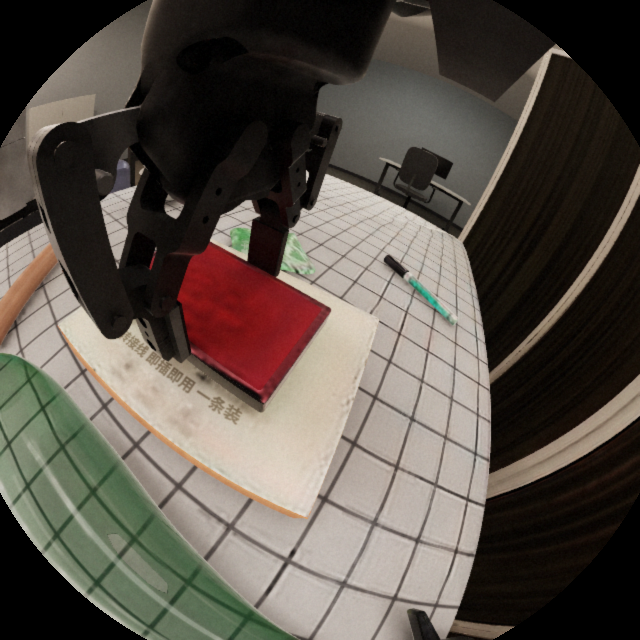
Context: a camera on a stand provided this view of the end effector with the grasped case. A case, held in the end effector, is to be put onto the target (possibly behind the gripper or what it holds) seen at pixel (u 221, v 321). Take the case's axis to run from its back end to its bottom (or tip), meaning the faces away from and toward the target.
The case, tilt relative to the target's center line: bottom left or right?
Right

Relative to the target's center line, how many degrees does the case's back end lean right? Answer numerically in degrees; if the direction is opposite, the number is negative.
-2

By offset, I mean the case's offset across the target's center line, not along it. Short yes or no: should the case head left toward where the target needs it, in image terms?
No

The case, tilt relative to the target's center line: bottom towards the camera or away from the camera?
Away

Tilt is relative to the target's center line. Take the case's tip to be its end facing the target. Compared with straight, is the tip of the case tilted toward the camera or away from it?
The tip is tilted 4° away from the camera.

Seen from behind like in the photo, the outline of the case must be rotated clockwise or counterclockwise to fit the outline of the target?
counterclockwise

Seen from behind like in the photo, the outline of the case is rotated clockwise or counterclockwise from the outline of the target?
clockwise

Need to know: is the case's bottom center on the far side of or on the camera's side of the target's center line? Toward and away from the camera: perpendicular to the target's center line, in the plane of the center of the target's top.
Camera's side

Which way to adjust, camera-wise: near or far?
Far.
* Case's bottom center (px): (213, 308)
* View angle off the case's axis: 42°
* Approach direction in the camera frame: [-0.29, 0.69, 0.66]
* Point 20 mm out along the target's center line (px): (222, 299)
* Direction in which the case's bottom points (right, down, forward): [-0.27, 0.64, 0.72]
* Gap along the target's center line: 18.9 mm
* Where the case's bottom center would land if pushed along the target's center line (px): (214, 329)
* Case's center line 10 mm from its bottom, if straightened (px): (214, 296)
